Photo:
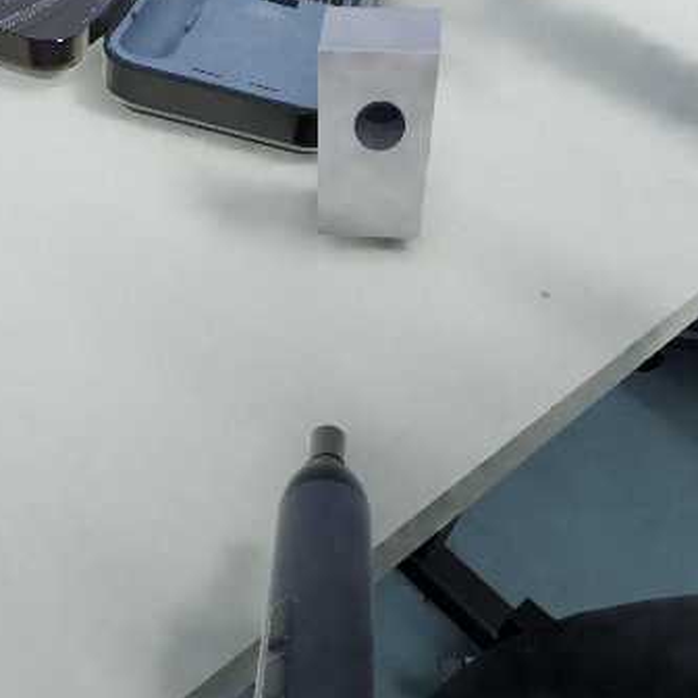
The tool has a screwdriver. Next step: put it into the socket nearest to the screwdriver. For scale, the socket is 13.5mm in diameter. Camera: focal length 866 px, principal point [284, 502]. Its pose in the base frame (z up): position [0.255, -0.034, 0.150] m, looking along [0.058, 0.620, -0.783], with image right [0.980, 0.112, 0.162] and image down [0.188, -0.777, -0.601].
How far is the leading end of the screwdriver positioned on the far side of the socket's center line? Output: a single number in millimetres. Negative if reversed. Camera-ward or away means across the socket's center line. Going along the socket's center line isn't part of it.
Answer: 7.7

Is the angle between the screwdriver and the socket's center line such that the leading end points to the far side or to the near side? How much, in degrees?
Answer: 15° to the far side

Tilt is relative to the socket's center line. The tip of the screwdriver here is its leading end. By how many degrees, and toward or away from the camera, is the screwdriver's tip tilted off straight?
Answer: 15 degrees, away from the camera.

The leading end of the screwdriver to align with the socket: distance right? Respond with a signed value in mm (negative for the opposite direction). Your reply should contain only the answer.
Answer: 4.6

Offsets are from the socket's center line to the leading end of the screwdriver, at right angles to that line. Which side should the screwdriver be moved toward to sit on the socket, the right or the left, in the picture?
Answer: right

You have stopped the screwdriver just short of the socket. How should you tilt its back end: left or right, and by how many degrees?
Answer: Left, 2°

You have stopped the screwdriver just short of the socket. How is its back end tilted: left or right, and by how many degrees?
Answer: Right, 2°

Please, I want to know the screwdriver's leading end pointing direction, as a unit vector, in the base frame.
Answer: [0.00, 0.97, -0.25]

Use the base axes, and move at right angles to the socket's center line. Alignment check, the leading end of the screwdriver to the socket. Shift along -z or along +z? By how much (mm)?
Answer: 8.3 mm +z

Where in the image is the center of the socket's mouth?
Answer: [379, 126]

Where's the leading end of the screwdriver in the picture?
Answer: [327, 440]

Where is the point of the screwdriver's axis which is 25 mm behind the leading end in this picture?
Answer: [323, 519]

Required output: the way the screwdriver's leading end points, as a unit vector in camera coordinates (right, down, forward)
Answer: [0.07, -0.60, 0.80]

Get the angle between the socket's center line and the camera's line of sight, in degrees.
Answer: 28

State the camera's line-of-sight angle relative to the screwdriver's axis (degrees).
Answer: 33

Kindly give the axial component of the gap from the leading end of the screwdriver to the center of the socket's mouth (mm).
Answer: 105.7

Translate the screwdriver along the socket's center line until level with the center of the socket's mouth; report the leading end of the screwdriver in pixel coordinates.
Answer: [359, 152]
